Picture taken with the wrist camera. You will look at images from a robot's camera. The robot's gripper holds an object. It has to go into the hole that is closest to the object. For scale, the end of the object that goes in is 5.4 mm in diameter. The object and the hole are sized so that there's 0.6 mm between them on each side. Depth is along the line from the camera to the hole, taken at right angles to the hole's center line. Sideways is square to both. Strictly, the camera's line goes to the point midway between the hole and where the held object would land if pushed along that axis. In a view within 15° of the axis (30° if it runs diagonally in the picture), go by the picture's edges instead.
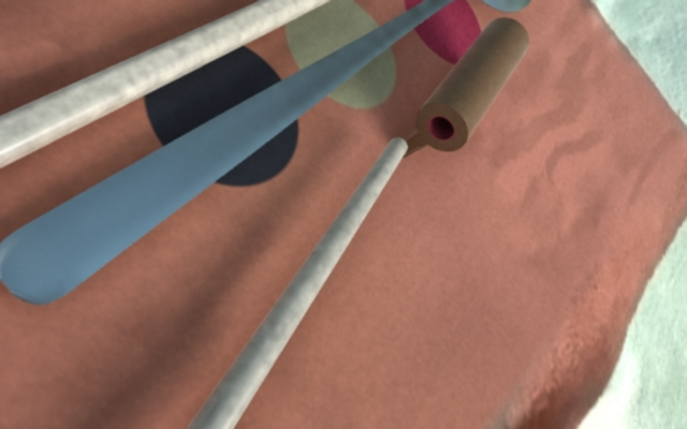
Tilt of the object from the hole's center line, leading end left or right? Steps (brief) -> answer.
Leading end at [400, 143]
50 mm back along its center line: [300, 293]
If it were straight, that would be at [288, 285]
The difference has a component of 14.0 px right
At about 5.15 px/mm, that's 14.0 / 5.15 = 2.7 mm
Its rear end leans asin(2.7 / 50) = 3° that way, so its leading end points left
Final answer: left
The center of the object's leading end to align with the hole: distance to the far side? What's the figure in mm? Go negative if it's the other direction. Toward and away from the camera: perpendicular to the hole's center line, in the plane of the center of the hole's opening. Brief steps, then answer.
Leading end at [400, 143], hole at [441, 128]
Gap along the axis ≈ 7.5 mm
Pushed straight in, it lands at [413, 126]
Its miss has a component of 15.7 px to the far side
Scale that way ≈ 3.07 px/mm
Offset = 15.7 / 3.07 = 5.1 mm
Final answer: -5.1
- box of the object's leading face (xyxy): [391, 135, 409, 151]
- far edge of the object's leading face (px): [396, 148]
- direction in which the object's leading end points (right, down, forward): [0.45, -0.66, 0.60]
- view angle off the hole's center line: 40°
